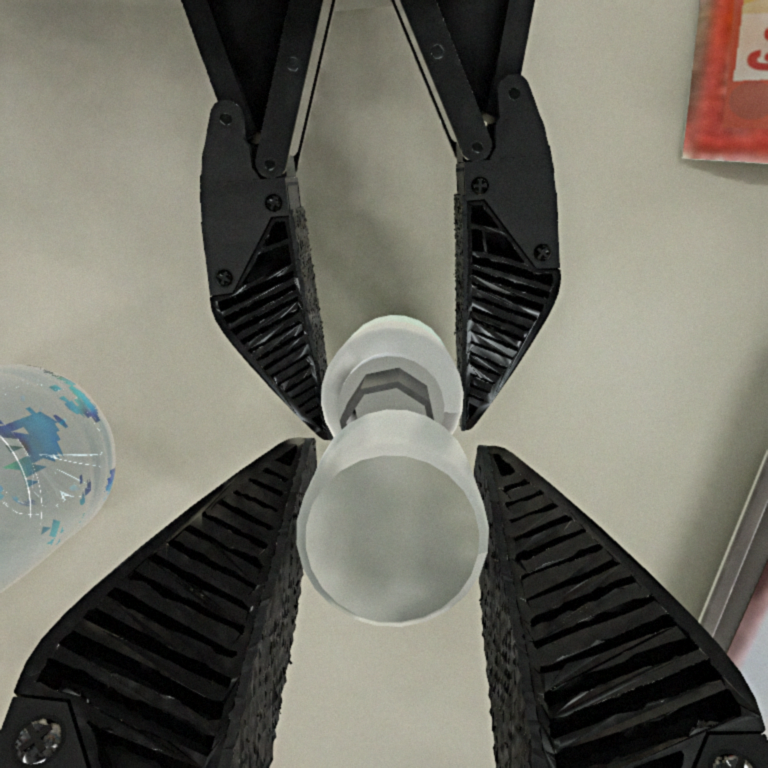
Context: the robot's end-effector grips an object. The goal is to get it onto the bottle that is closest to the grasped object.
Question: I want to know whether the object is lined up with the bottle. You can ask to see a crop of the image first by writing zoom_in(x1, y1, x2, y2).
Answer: zoom_in(240, 340, 540, 640)
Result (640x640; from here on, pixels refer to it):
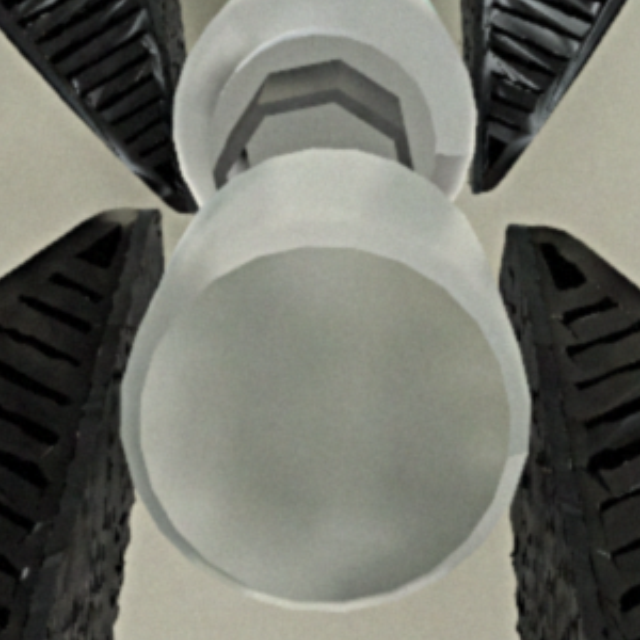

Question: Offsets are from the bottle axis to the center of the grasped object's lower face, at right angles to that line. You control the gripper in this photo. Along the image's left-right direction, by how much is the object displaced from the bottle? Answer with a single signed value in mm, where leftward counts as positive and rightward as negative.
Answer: -2 mm

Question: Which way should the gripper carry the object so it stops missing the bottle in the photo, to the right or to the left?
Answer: It should carry it to the left.

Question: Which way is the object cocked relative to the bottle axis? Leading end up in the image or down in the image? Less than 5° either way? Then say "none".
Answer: none

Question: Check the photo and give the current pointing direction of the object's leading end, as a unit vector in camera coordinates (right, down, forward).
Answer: [0.03, -0.14, 0.99]

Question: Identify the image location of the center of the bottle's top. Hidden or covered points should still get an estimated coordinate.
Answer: (316, 191)

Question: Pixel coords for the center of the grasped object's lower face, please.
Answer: (329, 310)

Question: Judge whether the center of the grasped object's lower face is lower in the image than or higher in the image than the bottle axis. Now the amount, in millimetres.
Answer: lower, 3 mm

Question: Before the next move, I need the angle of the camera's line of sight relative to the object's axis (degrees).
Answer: 16°

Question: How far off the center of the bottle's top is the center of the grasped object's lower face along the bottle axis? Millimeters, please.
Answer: Unclear from nearly end-on: probably 28 to 44 mm. A look from the side would help.

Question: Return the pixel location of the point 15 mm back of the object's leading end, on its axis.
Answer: (326, 369)

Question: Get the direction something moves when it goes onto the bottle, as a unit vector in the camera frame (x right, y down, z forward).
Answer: [0.03, -0.15, 0.99]

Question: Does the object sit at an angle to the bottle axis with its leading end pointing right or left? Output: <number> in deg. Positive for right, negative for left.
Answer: 0

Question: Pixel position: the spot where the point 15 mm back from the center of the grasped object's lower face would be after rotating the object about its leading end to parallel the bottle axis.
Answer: (326, 370)
